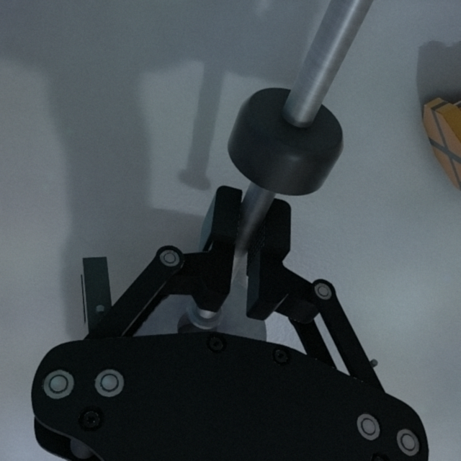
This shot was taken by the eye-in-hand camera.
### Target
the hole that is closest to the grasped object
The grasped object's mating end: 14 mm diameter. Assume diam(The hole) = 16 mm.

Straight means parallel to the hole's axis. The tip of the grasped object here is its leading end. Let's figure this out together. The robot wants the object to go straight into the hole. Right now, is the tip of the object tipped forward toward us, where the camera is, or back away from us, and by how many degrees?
Forward toward us, 9 degrees.
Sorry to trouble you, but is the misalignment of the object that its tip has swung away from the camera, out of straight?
No
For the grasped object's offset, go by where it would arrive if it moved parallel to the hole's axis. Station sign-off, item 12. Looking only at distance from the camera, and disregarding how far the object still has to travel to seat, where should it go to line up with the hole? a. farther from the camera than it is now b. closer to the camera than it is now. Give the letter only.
b
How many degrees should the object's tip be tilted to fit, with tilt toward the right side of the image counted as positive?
2°
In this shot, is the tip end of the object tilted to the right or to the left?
It's tilted to the left.
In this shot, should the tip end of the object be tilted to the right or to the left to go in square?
It should be tilted to the right.
